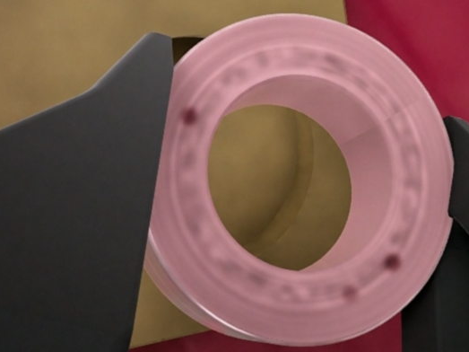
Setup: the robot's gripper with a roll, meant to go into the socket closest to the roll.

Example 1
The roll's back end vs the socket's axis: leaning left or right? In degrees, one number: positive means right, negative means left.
-1

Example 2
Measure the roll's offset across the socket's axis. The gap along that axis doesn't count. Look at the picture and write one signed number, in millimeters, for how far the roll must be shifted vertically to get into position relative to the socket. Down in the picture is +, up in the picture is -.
-1.7 mm

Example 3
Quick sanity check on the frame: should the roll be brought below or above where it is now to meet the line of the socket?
Above

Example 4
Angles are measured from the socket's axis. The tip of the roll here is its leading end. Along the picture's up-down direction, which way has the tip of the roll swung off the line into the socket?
Downward

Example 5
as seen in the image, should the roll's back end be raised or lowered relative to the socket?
it should be lowered.

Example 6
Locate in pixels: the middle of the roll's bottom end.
(269, 188)

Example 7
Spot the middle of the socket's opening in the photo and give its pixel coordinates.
(199, 155)

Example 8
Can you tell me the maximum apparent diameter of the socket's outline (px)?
242

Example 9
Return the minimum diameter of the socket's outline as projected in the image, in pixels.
234

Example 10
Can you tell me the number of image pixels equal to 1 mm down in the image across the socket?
5.7

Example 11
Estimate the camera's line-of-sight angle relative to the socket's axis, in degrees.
13

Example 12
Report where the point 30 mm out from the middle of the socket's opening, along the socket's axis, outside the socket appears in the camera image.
(241, 173)

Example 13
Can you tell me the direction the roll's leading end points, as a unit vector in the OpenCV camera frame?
[-0.24, 0.25, 0.94]

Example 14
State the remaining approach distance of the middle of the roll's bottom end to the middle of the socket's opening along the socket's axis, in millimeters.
Can't tell exactly from nearly end-on: about 20 to 37 mm. A side view would settle it.

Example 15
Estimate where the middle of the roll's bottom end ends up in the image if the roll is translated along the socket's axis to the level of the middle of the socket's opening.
(218, 164)
